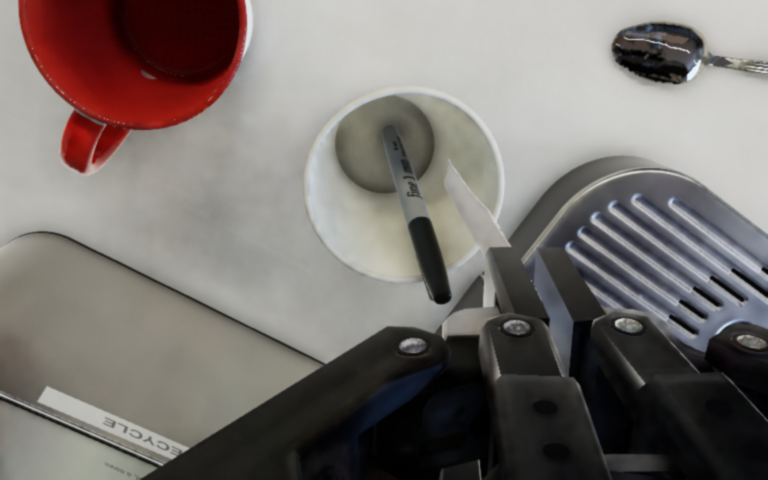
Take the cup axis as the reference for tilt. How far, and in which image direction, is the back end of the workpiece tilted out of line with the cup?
3.9° to the left
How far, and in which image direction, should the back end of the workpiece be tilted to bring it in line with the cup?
3.9° to the right
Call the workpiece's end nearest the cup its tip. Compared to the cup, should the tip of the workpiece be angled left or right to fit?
Left.
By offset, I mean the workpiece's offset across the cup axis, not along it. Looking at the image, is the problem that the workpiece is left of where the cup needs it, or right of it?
It's right of it.
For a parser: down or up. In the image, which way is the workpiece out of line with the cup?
up
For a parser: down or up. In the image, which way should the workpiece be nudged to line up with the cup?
down
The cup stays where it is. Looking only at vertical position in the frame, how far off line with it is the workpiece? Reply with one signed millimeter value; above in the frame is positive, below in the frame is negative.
+5.9 mm
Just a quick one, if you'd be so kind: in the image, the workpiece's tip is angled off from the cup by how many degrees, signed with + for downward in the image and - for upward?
+1.9°
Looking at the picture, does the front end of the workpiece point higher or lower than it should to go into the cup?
lower
